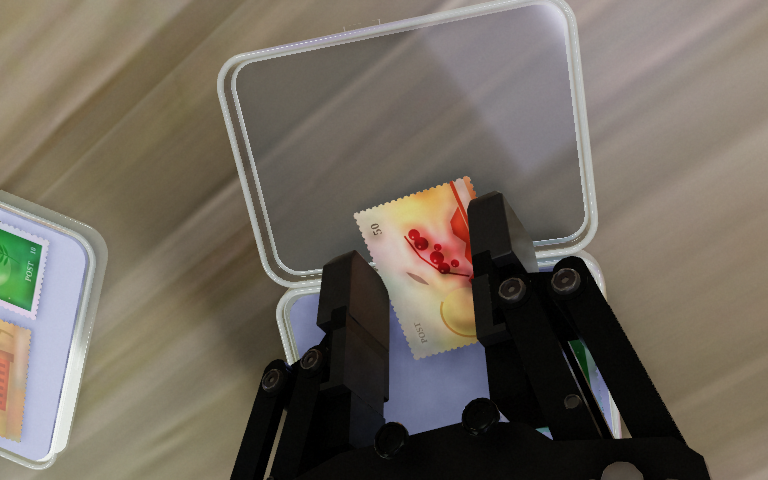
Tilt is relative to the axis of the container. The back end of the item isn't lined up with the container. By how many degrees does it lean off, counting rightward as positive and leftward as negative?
-5°
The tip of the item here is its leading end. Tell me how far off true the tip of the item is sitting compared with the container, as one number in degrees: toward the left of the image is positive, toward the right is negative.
-5°
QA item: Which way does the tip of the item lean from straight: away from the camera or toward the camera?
The tip leans 4° toward the camera.
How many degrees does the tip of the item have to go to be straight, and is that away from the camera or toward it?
4°, away from the camera
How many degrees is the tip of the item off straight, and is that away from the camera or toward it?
4°, toward the camera
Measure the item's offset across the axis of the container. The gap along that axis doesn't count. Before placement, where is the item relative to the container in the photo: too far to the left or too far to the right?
It's too far to the right.
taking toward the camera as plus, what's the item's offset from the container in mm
+2.4 mm
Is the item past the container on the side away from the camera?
No
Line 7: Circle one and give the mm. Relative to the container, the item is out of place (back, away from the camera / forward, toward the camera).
Forward, toward the camera, 2.4 mm
